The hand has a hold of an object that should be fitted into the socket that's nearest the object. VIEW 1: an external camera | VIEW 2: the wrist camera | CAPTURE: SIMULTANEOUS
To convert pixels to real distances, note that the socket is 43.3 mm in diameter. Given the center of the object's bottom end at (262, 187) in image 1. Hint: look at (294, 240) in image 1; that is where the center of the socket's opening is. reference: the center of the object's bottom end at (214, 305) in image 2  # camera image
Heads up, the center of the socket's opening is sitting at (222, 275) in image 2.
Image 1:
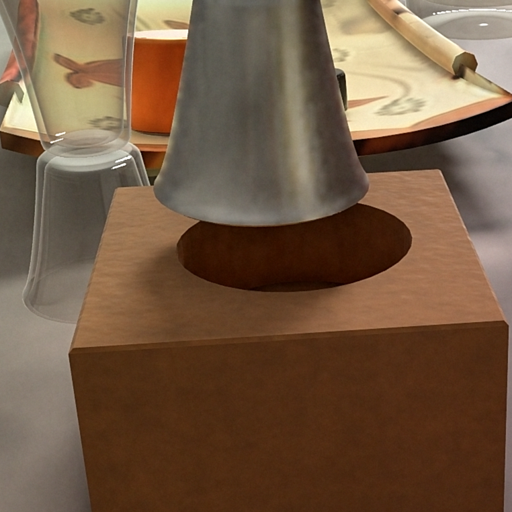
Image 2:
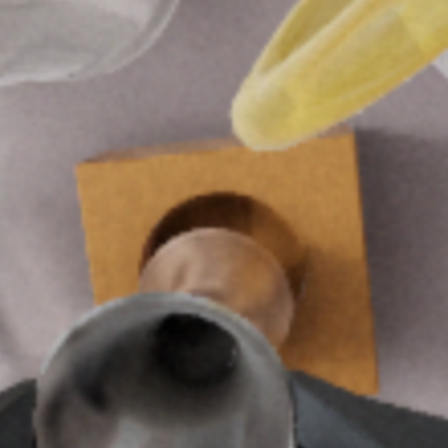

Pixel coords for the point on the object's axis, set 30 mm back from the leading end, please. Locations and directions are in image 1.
(257, 23)
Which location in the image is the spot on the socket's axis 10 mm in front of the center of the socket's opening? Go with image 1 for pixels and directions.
(291, 190)
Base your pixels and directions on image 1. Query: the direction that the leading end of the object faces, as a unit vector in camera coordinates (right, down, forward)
[0.00, 0.91, 0.42]
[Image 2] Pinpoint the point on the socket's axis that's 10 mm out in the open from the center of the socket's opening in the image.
(219, 283)
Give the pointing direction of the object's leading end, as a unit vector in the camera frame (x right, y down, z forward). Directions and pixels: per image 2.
[0.04, -0.14, 0.99]
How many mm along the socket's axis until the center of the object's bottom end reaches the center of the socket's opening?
10 mm
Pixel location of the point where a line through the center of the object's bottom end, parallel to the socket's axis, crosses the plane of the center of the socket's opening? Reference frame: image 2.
(217, 295)
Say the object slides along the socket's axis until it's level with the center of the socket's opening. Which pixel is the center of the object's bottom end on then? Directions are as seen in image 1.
(265, 238)
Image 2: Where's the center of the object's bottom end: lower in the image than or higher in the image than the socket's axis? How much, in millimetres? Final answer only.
Lower, 5 mm
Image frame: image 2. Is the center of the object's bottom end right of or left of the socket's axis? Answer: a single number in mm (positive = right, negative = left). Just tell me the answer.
-1
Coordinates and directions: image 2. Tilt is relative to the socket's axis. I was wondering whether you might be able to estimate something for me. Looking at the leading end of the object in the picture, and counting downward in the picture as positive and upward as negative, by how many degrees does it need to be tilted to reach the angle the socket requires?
-2°
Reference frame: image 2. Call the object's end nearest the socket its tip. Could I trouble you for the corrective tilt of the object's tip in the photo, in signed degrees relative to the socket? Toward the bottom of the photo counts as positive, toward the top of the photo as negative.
-2°
